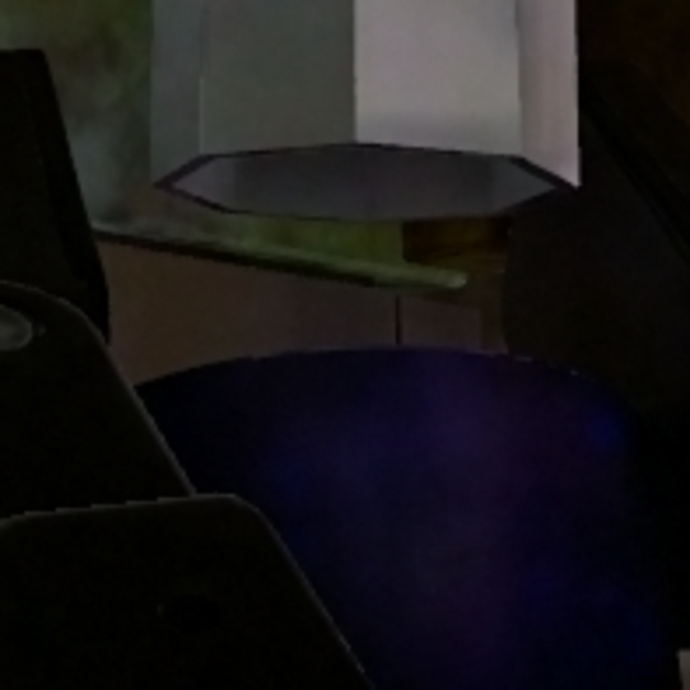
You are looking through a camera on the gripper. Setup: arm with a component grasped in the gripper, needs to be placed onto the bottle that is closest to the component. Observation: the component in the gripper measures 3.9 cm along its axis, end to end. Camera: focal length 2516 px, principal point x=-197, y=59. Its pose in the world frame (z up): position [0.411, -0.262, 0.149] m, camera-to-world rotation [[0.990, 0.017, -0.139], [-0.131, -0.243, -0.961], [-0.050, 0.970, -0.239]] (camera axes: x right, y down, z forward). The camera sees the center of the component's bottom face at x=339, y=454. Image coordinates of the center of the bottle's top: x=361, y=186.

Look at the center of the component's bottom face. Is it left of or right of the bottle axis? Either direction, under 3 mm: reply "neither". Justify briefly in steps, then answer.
Leading end at x=339, y=454, bottle at x=361, y=186
Gap along the axis ≈ 14.2 mm
Pushed straight on, it lands at x=339, y=220
Its miss has a component of 22.5 px left
Scale that way ≈ 17.31 px/mm
Offset = 22.5 / 17.31 = 1.3 mm
Final answer: neither

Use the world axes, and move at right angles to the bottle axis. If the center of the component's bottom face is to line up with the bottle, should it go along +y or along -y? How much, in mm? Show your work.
Move right ≈ 1.3 mm, along [1.00, 0.08, 0.00]
Move farther from the camera ≈ -10.7 mm, along [0.08, -1.00, 0.00]
y: 1.3 × 0.08 + -10.7 × -1.0 = 10.8 mm
Final answer: +y, 10.8 mm

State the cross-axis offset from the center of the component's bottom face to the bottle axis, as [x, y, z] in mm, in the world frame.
[0.5, 10.7, 0.0]

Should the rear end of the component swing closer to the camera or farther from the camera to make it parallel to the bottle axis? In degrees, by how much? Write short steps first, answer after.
If it were straight, the component would be seen about 85° from end-on
It's seen about 70° from end-on
Its rear end leans 85 - 70 = 15° closer to the camera, so its leading end points farther from the camera
Final answer: farther, 15 degrees

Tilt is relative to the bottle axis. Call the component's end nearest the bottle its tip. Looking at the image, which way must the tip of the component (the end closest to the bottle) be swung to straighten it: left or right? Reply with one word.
right

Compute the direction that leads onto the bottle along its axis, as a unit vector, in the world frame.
[0.00, 0.00, -1.00]

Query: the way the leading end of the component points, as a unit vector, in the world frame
[-0.07, -0.25, -0.96]

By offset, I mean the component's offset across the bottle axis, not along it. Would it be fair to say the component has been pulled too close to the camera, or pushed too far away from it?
pushed

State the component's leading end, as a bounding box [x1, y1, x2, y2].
[43, 341, 645, 546]

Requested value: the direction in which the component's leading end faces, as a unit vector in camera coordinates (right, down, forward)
[0.02, -0.87, 0.48]

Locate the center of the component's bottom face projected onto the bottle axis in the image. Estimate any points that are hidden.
x=362, y=437
